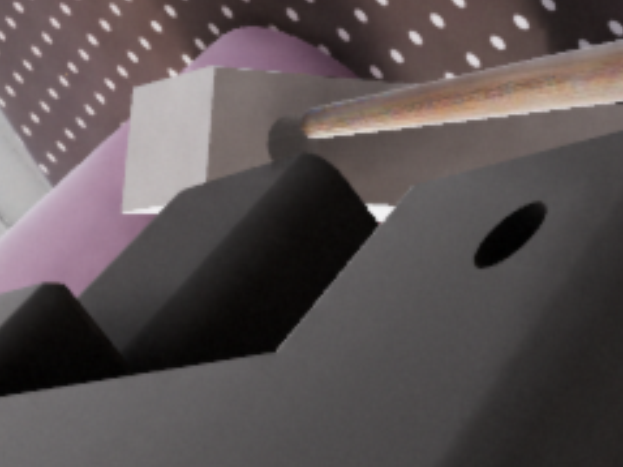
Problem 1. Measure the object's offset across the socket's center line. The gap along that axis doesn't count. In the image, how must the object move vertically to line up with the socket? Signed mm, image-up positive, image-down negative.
-2 mm
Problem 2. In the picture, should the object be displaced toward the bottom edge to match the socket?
Yes
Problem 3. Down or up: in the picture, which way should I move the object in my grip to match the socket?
down
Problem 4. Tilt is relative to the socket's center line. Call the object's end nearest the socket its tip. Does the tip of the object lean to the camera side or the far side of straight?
It leans to the far side, by 4.0°.
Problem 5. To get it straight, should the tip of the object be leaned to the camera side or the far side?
Lean it 4.0° to the camera side.
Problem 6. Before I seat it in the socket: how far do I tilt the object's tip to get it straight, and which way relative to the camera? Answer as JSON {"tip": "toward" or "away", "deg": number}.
{"tip": "toward", "deg": 4.0}
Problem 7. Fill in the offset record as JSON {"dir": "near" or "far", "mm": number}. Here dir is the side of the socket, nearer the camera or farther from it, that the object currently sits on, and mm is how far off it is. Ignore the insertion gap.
{"dir": "far", "mm": 2}
